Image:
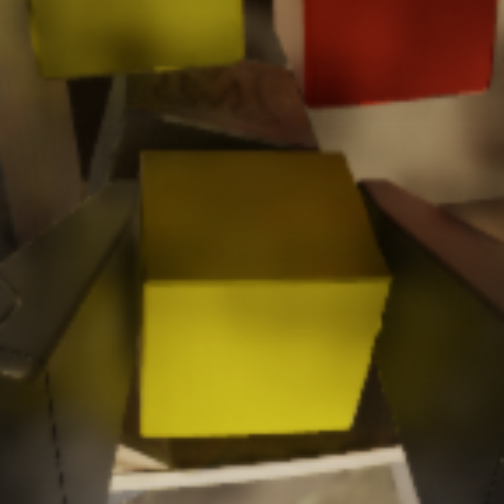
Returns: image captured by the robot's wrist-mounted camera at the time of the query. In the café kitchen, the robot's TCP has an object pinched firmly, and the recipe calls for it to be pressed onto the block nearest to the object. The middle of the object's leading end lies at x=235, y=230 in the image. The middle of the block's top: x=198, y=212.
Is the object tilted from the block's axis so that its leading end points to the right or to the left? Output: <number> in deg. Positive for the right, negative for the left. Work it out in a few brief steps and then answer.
Leading end at x=235, y=230
20 mm back along its center line: x=252, y=326
If it were straight, that would be at x=251, y=323
The difference has a component of 0.9 px to the right
At about 7.69 px/mm, that's 0.9 / 7.69 = 0.1 mm
Its rear end leans asin(0.1 / 20) = 0° that way
Answer: 0

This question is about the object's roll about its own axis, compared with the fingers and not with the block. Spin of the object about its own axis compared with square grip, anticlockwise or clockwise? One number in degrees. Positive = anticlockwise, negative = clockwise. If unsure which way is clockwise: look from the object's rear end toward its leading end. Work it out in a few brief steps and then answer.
Across its leading end, its midline runs from x=138, y=230 to x=329, y=229
Square in the fingers, that would run from x=138, y=234 to x=330, y=225
So it's rolled about 3° clockwise
Answer: -3

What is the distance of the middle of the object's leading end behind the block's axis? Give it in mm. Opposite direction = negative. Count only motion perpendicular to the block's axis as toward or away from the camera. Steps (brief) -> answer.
Leading end at x=235, y=230, block at x=198, y=212
Gap along the axis ≈ 1.2 mm
Pushed straight on, it lands at x=234, y=225
Its miss has a component of 18.2 px away from the viewer
Scale that way ≈ 5.33 px/mm
Offset = 18.2 / 5.33 = 3.4 mm
Answer: 3.4

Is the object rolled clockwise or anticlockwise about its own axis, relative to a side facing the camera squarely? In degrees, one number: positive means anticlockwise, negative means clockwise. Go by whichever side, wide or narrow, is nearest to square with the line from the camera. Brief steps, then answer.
Across its leading end, its midline runs from x=138, y=230 to x=329, y=229
Square to the camera, that would run from x=140, y=247 to x=330, y=213
So it's rolled about 13° clockwise
Answer: -13

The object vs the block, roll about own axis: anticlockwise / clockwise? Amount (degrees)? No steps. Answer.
13 deg anticlockwise

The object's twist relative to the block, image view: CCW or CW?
CCW

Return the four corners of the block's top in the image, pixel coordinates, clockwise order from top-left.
x=124, y=107, x=325, y=151, x=261, y=299, x=80, y=267

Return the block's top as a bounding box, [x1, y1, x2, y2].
[80, 107, 325, 299]

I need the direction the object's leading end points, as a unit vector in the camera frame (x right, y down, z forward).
[-0.08, -0.50, 0.86]
